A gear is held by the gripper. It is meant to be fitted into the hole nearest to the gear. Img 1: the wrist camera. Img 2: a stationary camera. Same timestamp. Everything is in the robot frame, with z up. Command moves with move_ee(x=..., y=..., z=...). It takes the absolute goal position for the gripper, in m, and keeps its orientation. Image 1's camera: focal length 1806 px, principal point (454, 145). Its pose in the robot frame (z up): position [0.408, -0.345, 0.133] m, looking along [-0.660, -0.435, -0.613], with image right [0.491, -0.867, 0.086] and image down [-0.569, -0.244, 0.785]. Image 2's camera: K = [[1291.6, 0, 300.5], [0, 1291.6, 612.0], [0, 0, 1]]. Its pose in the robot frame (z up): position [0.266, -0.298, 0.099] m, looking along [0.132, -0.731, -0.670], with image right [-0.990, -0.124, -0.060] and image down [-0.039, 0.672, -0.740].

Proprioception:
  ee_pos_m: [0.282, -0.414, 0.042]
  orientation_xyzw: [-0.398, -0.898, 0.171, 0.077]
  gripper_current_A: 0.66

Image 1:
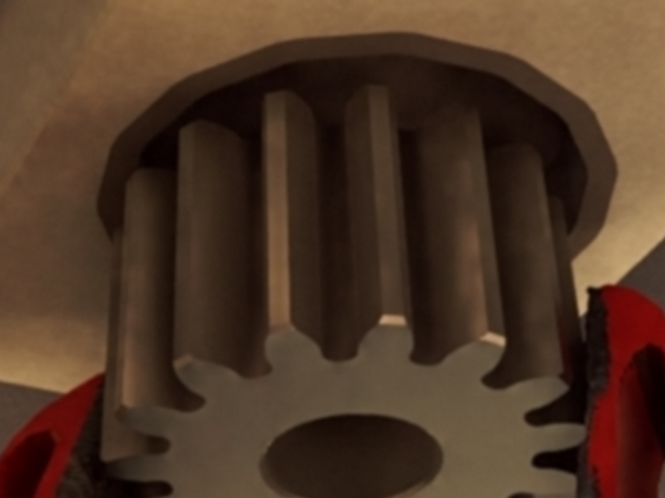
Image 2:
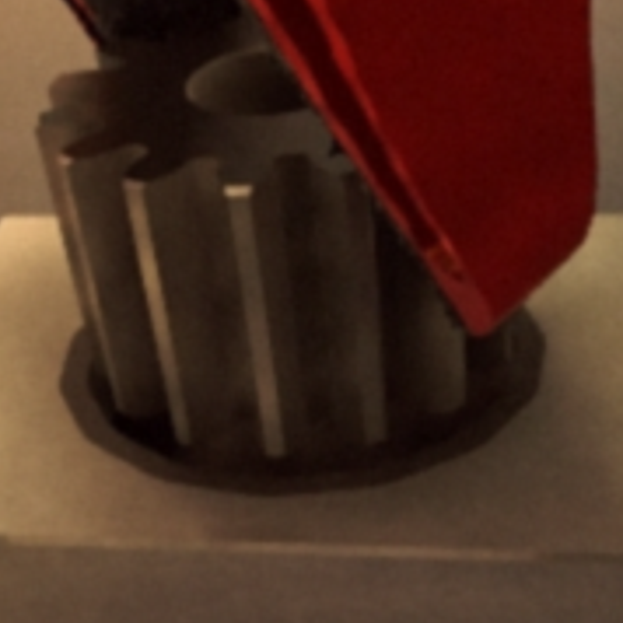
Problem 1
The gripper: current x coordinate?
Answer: 0.282 m
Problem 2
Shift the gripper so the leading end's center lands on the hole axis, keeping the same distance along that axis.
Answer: move_ee(x=0.283, y=-0.416, z=0.042)
